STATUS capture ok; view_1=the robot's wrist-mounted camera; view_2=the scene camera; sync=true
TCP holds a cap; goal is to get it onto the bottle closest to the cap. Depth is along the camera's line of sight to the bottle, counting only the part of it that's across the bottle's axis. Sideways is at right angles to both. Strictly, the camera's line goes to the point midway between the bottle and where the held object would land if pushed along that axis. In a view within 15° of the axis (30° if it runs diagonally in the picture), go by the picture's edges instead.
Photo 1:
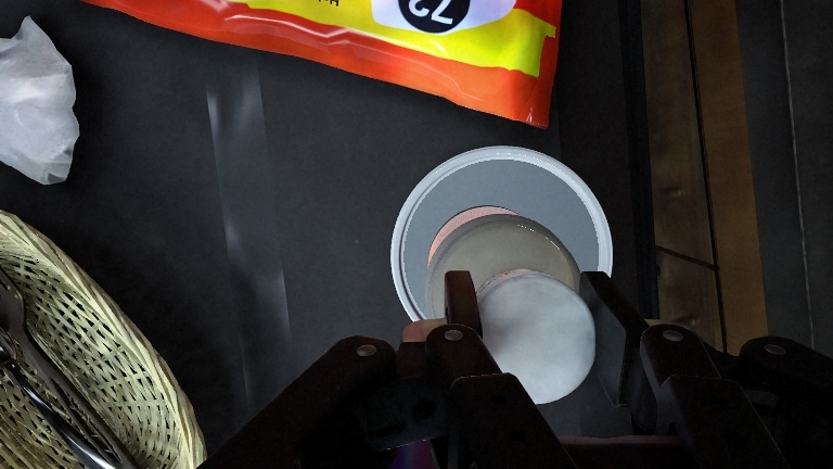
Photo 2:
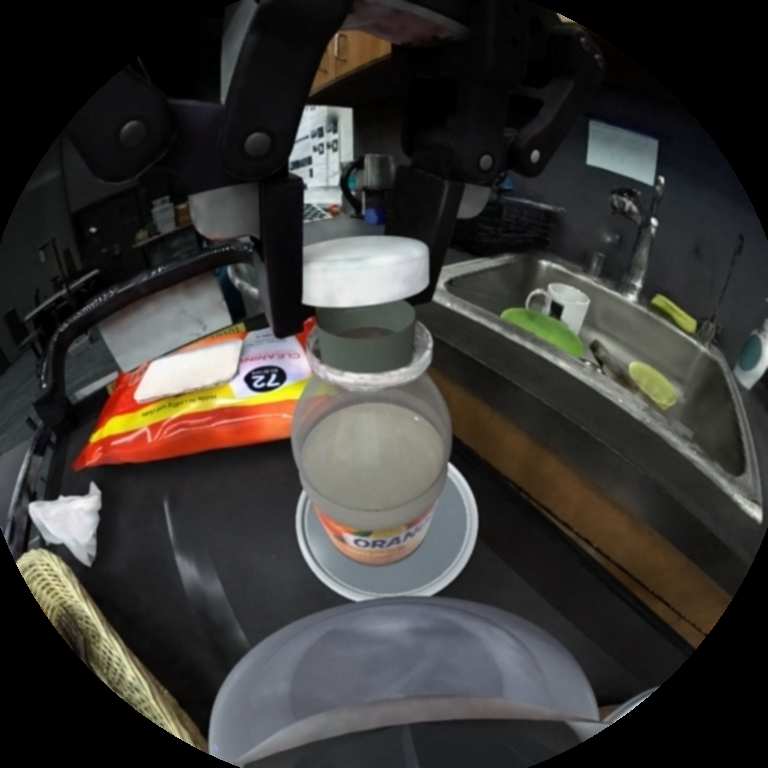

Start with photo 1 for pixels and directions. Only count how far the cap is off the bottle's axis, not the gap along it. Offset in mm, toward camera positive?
2.6 mm

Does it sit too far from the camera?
No.

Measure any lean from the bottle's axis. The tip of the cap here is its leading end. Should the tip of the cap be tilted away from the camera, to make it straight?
No
